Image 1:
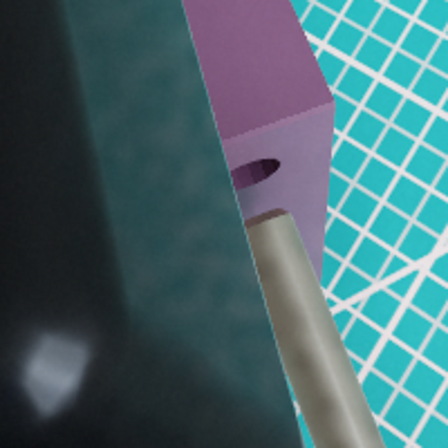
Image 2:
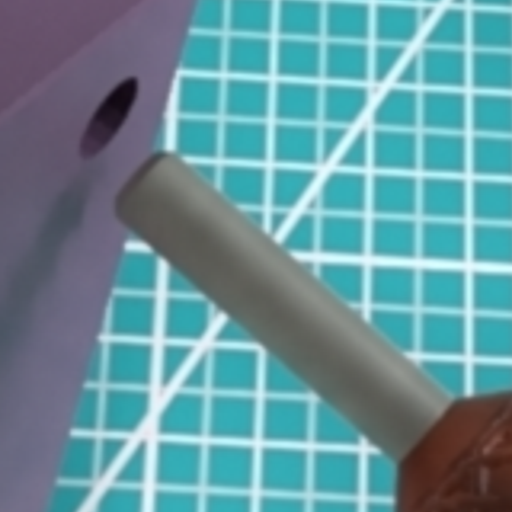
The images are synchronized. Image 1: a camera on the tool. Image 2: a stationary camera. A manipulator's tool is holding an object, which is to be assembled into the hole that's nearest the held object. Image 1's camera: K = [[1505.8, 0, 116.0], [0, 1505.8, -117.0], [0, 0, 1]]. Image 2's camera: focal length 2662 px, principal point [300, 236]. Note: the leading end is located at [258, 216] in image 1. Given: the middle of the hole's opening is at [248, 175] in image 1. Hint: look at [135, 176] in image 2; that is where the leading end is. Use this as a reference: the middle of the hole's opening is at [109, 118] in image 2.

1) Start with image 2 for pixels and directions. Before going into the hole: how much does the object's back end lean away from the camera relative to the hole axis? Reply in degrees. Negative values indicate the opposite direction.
10

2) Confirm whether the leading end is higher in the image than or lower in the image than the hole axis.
lower

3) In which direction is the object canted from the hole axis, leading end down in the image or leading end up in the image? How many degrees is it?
up, 8°

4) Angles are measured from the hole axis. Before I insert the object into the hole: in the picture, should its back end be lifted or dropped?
Lifted

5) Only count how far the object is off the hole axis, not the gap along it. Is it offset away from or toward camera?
Away

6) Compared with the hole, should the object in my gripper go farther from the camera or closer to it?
It should go closer to the camera.
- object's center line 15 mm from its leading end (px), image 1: [314, 357]
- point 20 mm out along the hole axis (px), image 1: [322, 360]
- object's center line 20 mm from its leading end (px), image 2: [338, 355]
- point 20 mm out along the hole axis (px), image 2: [329, 266]
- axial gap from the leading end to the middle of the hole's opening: 4 mm
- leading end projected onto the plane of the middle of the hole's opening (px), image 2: [98, 151]
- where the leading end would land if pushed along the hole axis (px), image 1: [246, 186]

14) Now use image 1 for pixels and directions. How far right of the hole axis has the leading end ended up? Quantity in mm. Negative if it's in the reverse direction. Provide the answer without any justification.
-1

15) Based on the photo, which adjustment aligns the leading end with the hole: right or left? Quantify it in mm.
right, 1 mm
